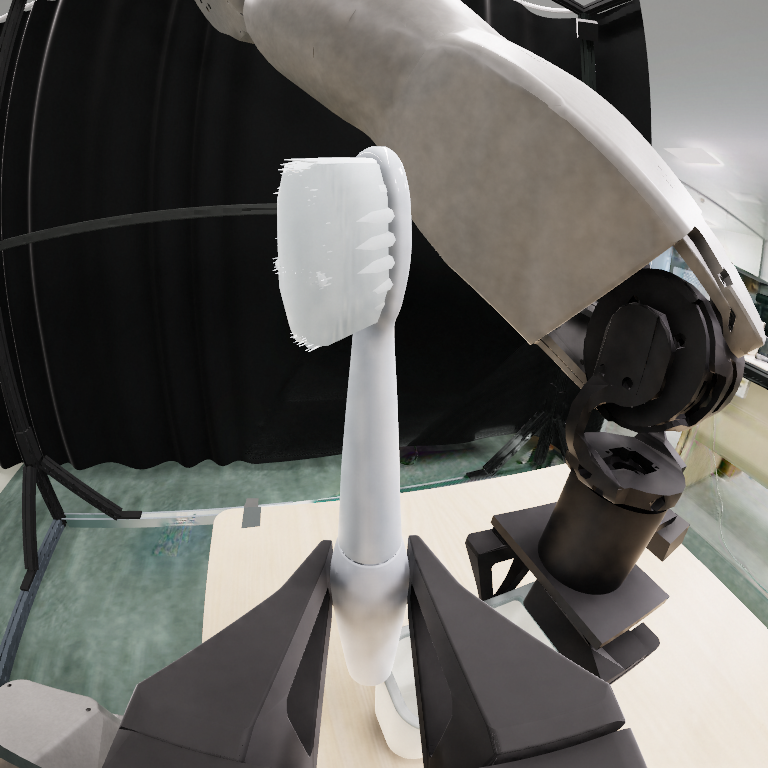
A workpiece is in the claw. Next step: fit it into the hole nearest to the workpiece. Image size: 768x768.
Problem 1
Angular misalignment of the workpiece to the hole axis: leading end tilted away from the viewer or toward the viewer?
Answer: away

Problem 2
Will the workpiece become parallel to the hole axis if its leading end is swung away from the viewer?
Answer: no

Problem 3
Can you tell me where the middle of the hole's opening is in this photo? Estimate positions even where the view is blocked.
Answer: (420, 677)

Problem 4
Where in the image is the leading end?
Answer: (369, 666)

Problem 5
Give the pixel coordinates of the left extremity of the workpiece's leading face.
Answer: (348, 662)

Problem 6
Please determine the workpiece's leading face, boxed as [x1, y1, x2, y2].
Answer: [348, 647, 391, 686]

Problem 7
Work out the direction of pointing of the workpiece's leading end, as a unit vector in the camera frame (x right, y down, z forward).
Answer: [-0.03, 0.82, 0.57]

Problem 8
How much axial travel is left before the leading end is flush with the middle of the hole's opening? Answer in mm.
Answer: 11.2 mm

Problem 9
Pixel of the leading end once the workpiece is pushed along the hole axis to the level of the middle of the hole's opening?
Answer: (369, 674)

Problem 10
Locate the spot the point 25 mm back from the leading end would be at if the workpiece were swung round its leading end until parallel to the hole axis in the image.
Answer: (371, 648)
